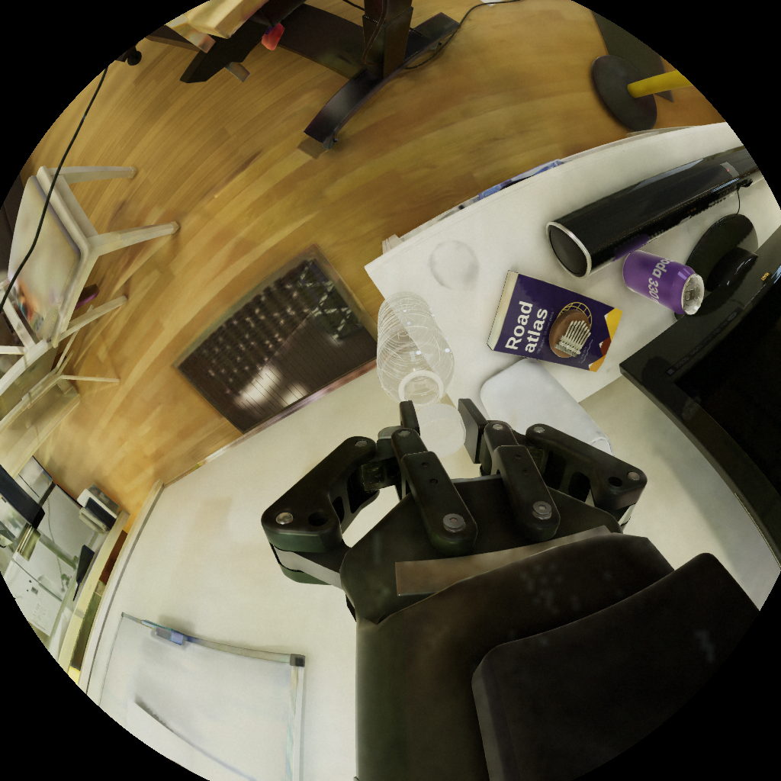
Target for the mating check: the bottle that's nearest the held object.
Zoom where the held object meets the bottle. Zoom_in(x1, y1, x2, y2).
zoom_in(370, 360, 480, 470)
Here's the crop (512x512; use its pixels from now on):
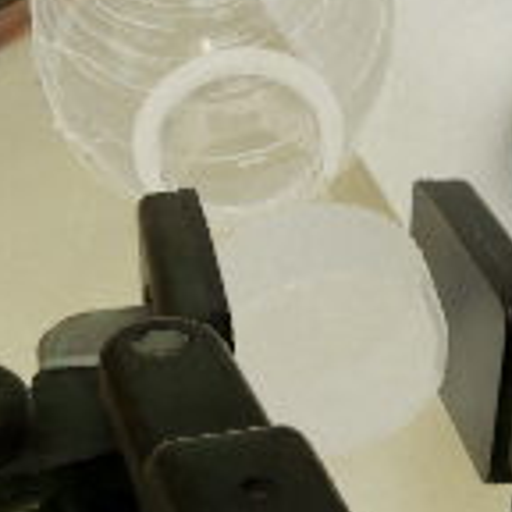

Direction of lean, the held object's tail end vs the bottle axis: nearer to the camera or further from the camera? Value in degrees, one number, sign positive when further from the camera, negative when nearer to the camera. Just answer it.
0

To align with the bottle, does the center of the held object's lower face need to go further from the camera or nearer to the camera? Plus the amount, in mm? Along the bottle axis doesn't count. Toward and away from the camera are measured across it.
5.3 mm further

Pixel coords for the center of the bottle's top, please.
[249, 191]

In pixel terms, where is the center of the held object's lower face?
[311, 299]

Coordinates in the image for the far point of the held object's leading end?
[329, 384]

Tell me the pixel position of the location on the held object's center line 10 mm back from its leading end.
[325, 353]

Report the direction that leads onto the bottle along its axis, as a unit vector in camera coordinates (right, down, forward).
[-0.03, -0.54, 0.84]

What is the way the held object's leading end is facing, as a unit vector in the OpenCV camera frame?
[-0.03, -0.53, 0.85]

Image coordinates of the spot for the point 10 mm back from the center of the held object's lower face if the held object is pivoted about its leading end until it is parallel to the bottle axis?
[324, 353]

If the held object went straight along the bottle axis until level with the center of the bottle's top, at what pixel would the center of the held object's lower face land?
[276, 153]
